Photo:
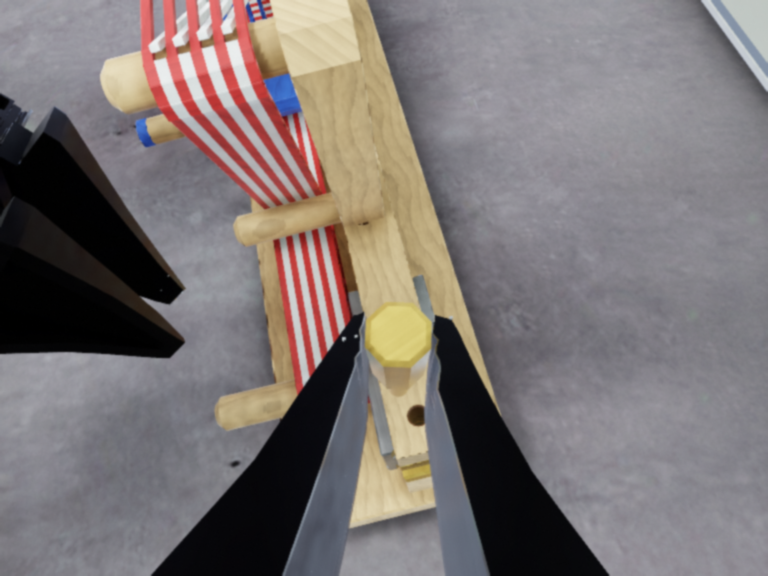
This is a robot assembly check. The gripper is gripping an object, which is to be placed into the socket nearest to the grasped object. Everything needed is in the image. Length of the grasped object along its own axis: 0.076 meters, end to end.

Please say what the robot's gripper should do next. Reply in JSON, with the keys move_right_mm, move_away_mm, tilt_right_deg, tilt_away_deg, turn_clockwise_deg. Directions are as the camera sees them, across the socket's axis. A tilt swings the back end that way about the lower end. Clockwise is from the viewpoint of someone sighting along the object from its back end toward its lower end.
{"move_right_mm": 3.9, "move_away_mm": 1.7, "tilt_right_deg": -2, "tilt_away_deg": 13, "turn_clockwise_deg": 0}
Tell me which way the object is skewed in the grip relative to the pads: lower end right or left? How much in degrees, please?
0°
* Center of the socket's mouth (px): [418, 415]
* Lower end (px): [398, 386]
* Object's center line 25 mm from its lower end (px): [398, 374]
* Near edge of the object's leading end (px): [400, 397]
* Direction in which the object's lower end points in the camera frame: [0.02, 0.28, 0.96]
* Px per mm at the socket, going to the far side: 2.8
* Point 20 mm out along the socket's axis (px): [414, 397]
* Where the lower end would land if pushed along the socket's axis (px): [408, 422]
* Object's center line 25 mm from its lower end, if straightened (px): [389, 354]
